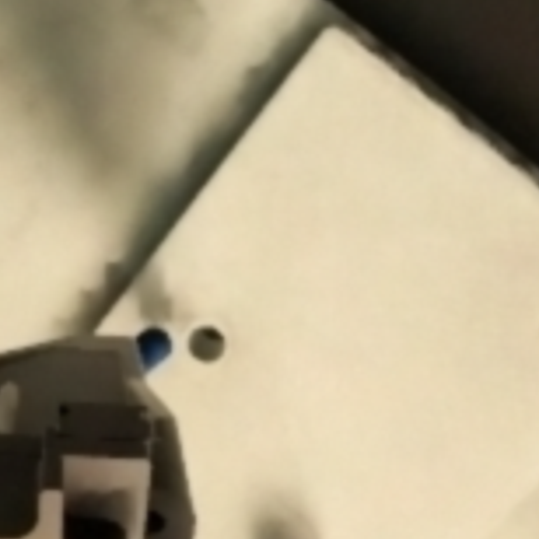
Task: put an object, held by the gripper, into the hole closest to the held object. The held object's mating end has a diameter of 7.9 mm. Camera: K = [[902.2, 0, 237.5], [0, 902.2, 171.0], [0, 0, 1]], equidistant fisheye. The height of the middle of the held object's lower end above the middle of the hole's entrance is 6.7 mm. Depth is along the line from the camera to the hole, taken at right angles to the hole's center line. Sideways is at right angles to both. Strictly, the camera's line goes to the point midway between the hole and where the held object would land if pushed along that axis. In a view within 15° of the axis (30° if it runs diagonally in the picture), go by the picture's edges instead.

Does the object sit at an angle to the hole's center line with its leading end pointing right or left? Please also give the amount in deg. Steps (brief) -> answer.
Leading end at [156, 342]
10 mm back along its center line: [137, 358]
If it were straight, that would be at [145, 359]
The difference has a component of 6.8 px left
At about 4.65 px/mm, that's 6.8 / 4.65 = 1.5 mm
Its tail end leans asin(1.5 / 10) = 9° that way, so its leading end points right
Final answer: right, 9°
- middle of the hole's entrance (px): [206, 344]
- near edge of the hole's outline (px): [215, 329]
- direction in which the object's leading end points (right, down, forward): [0.32, -0.17, 0.93]
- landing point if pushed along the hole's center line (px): [163, 332]
